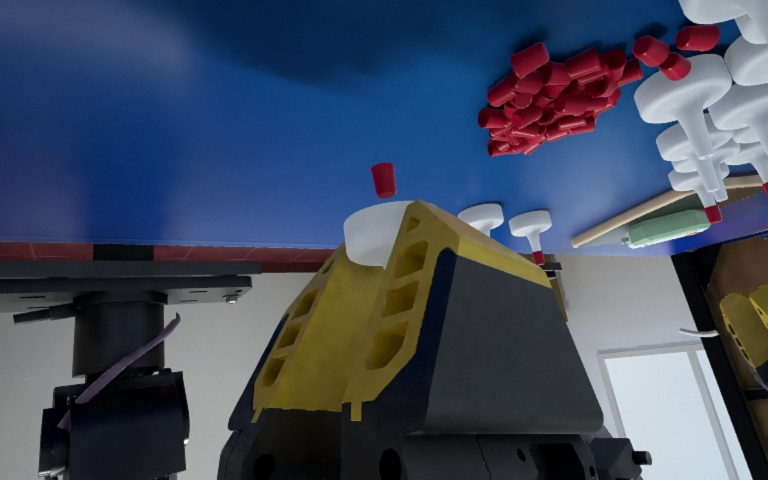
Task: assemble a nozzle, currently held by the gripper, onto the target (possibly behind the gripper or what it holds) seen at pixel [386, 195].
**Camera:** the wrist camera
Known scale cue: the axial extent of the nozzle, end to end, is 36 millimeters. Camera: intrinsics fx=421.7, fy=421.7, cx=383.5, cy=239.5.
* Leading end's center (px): [392, 220]
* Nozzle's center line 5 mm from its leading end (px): [394, 234]
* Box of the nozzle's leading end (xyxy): [343, 200, 440, 236]
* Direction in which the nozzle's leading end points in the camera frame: [-0.13, -0.95, 0.30]
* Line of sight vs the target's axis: 68°
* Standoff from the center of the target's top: 1.07 cm
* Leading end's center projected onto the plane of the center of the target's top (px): [387, 190]
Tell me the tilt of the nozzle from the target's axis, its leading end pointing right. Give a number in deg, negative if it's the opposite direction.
1
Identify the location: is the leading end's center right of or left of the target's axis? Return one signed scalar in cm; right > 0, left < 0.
0.04
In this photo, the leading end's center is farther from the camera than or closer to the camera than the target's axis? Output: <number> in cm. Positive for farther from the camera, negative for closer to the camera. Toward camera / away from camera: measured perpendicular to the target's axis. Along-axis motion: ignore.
-0.45
